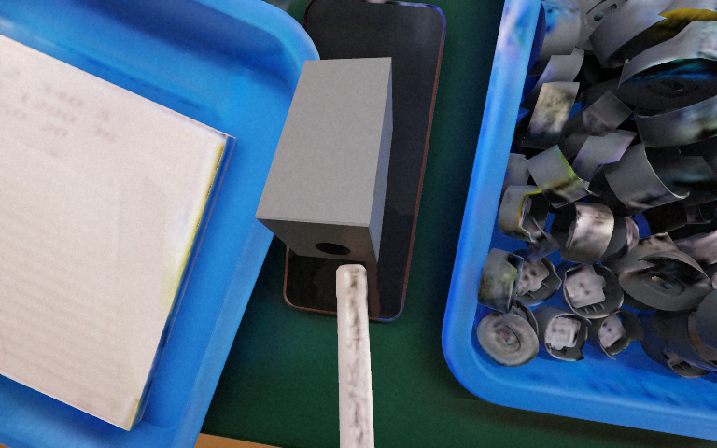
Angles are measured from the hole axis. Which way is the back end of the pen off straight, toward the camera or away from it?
Away from the camera, by 6.2°.
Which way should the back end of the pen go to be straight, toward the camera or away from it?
Toward the camera, by 6.2°.
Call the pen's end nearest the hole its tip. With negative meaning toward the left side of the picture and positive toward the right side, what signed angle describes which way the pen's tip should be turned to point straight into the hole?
+10.7°
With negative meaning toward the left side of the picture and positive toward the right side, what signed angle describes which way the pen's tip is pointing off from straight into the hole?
-10.7°
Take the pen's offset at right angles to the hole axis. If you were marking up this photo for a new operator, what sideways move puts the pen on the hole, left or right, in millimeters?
Left, 6.2 mm
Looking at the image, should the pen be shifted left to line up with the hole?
Yes
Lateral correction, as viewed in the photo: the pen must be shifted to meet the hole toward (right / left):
Left
